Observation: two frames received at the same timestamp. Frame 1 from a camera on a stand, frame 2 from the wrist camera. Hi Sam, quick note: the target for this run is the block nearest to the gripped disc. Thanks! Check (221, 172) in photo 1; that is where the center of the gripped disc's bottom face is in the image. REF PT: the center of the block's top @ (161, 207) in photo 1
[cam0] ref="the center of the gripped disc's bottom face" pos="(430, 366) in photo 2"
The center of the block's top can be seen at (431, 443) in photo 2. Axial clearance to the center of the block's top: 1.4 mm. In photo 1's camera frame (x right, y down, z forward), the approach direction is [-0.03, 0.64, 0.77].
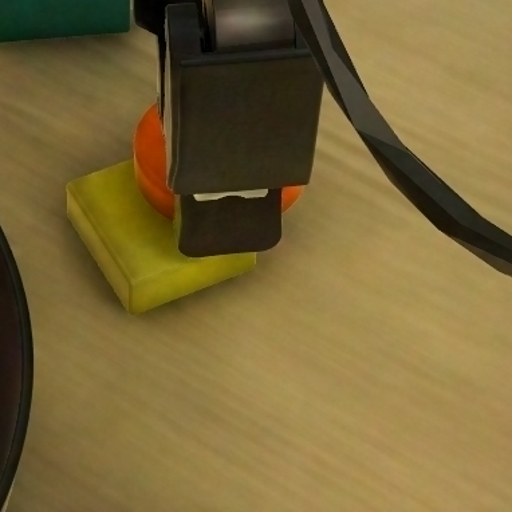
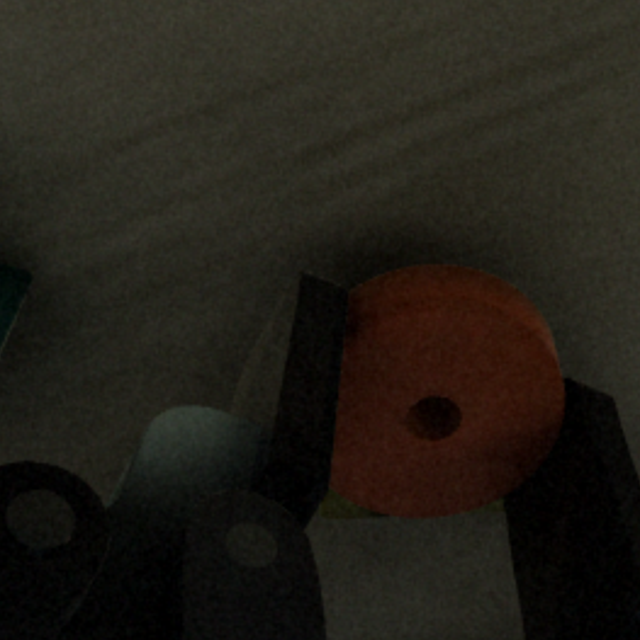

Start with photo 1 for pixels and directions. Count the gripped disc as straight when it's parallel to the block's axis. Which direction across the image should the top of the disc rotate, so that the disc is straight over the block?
Right

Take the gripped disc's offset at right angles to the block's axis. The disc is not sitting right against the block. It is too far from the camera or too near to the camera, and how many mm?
Too far from the camera, by 9.5 mm.

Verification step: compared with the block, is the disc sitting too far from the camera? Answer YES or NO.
YES

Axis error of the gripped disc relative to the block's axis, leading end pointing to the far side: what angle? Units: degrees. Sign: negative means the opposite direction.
-3

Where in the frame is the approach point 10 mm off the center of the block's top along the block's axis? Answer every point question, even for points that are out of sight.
(162, 176)

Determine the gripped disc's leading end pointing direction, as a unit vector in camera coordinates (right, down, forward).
[0.01, 0.68, 0.73]

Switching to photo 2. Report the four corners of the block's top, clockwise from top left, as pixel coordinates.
(335, 362), (547, 360), (518, 515), (318, 524)

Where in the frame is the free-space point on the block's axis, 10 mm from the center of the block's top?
(439, 497)

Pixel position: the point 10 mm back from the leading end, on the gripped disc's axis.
(433, 418)

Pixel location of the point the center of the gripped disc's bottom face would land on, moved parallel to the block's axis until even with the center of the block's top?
(429, 360)

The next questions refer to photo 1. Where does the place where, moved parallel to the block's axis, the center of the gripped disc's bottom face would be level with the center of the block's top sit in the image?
(221, 176)
